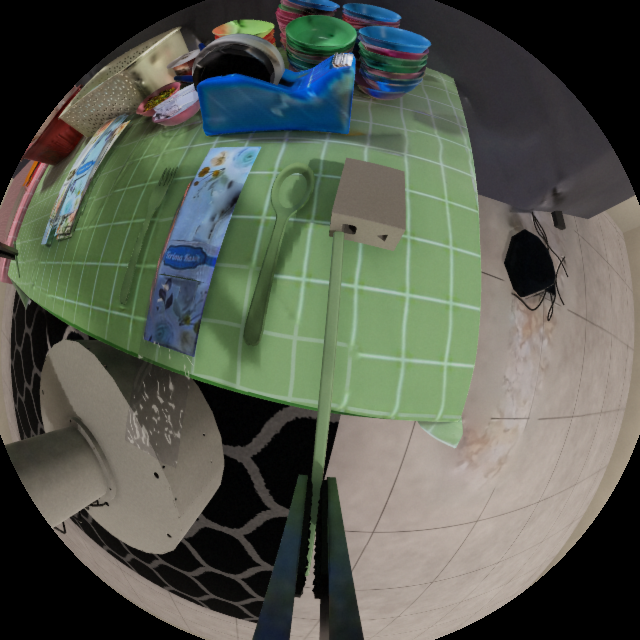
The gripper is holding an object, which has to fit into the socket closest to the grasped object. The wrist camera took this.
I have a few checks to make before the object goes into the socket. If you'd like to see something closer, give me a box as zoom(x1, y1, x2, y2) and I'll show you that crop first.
zoom(290, 180, 390, 280)
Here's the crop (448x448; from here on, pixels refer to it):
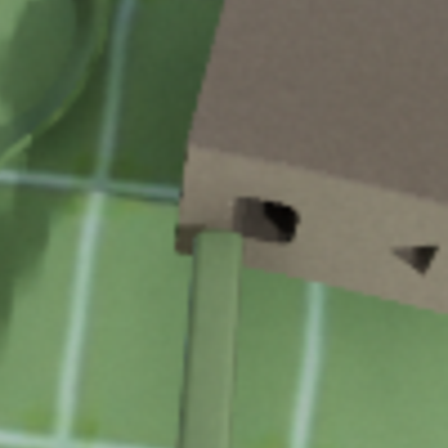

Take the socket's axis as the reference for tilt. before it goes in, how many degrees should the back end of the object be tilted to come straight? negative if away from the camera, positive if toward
-4.3°

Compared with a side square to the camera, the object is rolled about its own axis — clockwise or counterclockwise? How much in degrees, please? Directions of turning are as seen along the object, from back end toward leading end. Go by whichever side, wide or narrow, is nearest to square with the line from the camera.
Can't tell exactly from this view: somewhere between 17.0° clockwise and 17.0° counterclockwise. A closer look or another angle would help.

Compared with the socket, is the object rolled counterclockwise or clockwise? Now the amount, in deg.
Can't tell exactly from this view: probably between 22.0° clockwise and 12.0° counterclockwise. I'd look again from closer, or from another side.

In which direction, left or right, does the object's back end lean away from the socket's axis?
right

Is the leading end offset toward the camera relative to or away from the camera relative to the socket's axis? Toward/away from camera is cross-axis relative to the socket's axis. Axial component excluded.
away

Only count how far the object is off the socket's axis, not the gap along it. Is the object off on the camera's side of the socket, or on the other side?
the other side
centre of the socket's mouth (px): [262, 220]
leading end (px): [219, 241]
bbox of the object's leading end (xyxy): [194, 225, 244, 256]
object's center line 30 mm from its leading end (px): [206, 423]
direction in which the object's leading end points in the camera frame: [0.10, -0.93, 0.36]
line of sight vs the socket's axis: 49.8°
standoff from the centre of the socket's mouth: 2 mm
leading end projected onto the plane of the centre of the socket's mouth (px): [221, 231]
